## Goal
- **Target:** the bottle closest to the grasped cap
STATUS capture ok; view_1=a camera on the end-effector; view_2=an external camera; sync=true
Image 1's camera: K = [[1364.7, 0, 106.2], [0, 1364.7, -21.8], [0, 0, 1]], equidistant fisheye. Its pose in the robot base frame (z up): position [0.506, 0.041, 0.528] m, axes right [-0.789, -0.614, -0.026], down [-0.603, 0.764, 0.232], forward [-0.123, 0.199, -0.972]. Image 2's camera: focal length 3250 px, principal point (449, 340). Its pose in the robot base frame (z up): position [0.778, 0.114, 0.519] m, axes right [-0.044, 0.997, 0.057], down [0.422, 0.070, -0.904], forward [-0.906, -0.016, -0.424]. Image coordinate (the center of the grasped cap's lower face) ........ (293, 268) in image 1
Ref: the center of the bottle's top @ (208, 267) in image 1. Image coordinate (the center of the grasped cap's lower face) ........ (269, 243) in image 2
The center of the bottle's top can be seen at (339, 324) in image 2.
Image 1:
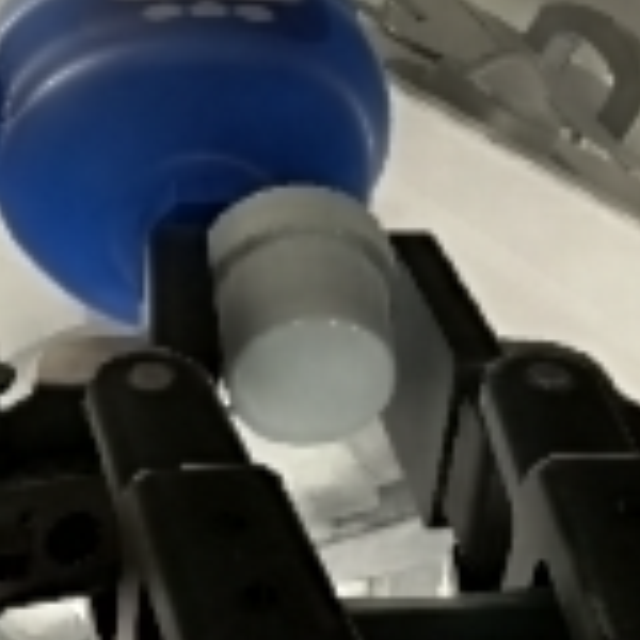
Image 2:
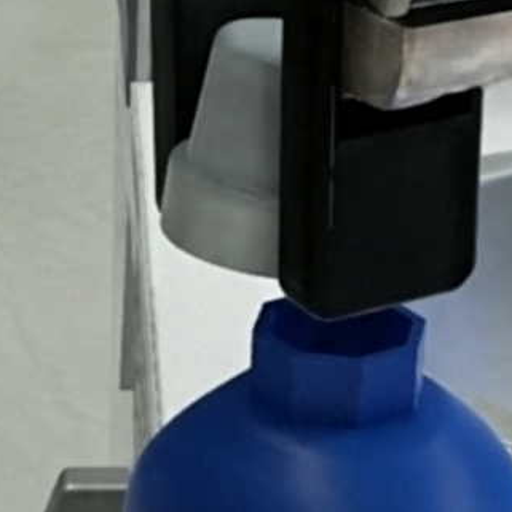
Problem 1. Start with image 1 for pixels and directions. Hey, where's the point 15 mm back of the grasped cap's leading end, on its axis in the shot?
(304, 340)

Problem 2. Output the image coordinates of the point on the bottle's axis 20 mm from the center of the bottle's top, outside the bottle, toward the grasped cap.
(216, 340)

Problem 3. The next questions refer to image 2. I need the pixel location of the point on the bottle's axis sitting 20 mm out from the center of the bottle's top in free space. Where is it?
(347, 157)

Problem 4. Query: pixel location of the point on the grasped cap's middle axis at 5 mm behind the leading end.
(276, 201)

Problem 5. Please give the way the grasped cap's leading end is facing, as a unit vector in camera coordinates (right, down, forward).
[-0.18, 0.92, 0.35]

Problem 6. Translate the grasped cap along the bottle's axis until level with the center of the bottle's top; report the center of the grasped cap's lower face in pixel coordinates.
(267, 295)

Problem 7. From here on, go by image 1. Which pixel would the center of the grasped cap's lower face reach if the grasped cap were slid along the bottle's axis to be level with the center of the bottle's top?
(288, 247)

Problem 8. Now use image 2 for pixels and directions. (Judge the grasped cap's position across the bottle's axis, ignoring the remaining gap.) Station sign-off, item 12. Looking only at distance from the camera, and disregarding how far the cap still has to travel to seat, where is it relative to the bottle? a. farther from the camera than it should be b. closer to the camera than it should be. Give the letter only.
a

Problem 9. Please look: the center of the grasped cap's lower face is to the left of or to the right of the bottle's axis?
Left

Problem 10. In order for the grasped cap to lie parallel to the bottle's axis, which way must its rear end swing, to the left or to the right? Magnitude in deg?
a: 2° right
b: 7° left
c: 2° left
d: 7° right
b

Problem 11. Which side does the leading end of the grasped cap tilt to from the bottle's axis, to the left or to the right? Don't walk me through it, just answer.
Left

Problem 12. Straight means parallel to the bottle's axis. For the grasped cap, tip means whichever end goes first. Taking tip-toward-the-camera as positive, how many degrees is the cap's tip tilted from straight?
4 degrees
